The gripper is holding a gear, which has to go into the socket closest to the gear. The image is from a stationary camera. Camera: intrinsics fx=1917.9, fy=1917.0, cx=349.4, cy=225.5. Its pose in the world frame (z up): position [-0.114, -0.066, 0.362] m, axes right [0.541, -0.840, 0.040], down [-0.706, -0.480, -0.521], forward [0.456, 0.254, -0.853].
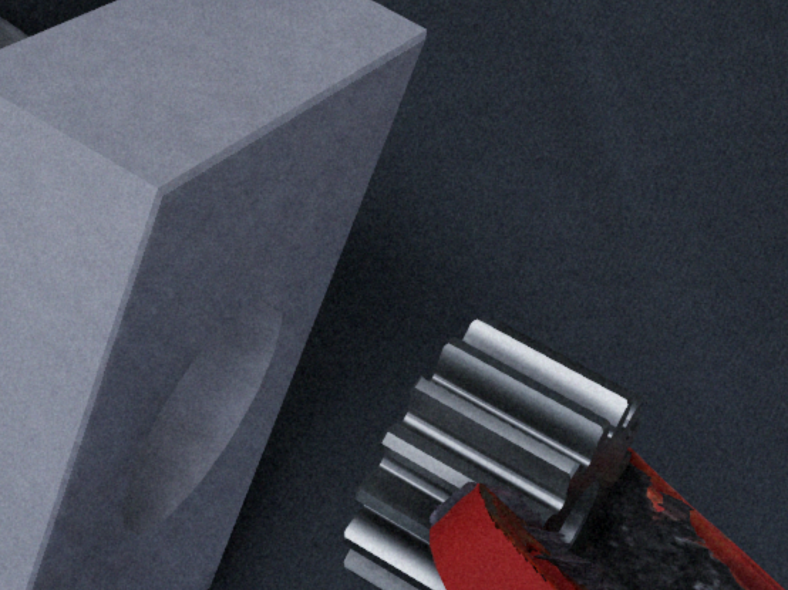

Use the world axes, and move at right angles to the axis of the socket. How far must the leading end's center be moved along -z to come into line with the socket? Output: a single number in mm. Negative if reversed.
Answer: 31.6

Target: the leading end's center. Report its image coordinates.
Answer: x=421, y=444

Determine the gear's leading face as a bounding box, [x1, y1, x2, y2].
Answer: [341, 316, 497, 572]

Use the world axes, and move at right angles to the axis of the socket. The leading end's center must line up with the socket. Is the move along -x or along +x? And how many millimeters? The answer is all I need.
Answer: 1.6 mm -x

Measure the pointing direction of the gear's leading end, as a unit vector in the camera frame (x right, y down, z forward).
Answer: [-0.83, -0.44, 0.33]

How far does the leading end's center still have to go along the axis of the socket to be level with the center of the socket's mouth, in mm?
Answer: 38.2 mm

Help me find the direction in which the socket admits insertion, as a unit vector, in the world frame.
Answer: [0.00, 1.00, 0.00]

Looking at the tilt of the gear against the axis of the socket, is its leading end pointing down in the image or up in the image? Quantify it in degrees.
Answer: 1.0° down

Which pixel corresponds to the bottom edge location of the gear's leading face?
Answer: x=348, y=572

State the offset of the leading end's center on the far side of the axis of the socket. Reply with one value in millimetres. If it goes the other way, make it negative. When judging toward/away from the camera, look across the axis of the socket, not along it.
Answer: -28.7

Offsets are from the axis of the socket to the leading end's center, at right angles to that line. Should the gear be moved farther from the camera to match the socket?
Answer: Yes

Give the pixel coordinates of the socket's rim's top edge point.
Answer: x=277, y=296

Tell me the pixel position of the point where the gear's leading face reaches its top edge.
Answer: x=493, y=318

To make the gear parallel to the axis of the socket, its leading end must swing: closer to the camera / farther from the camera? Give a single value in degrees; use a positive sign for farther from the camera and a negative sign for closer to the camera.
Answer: -4.8

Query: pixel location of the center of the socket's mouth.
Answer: x=204, y=414

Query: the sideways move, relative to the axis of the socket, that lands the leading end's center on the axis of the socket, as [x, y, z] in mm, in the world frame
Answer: [-1.6, 0.0, -31.6]

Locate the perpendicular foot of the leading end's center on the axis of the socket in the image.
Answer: x=402, y=536

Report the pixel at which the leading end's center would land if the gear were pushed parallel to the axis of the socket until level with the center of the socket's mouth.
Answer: x=206, y=315
